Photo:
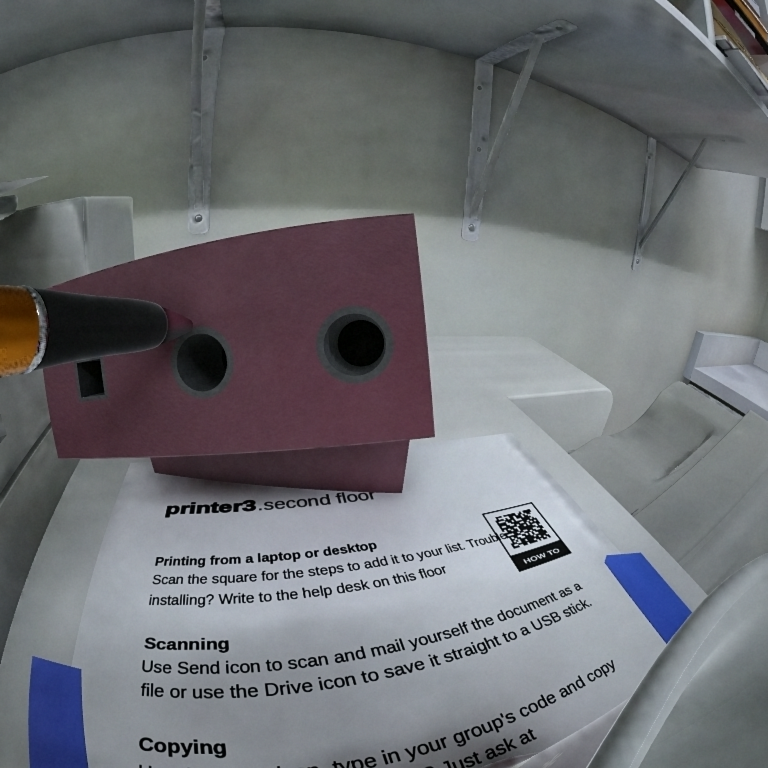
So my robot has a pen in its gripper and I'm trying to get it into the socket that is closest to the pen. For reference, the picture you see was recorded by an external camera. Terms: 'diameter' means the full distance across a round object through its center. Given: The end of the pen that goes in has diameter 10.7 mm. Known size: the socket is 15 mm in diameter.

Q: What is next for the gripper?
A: Move the pen 9.8 mm toward the bottom of the picture and 3.4 mm nearer to the camera. Then guide it straight in.
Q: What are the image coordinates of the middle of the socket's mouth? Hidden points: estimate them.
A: (201, 362)
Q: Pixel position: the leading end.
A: (187, 325)
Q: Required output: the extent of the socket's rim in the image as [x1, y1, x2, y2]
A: [176, 333, 226, 391]
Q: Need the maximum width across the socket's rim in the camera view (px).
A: 58 px
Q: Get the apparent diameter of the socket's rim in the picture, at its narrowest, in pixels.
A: 50 px
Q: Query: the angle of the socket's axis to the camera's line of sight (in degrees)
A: 26°
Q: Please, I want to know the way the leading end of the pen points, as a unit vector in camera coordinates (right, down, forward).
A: [-0.02, -0.14, 0.99]
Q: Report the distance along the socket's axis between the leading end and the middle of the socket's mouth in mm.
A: 0.6 mm
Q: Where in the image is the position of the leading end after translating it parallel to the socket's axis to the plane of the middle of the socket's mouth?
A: (188, 325)
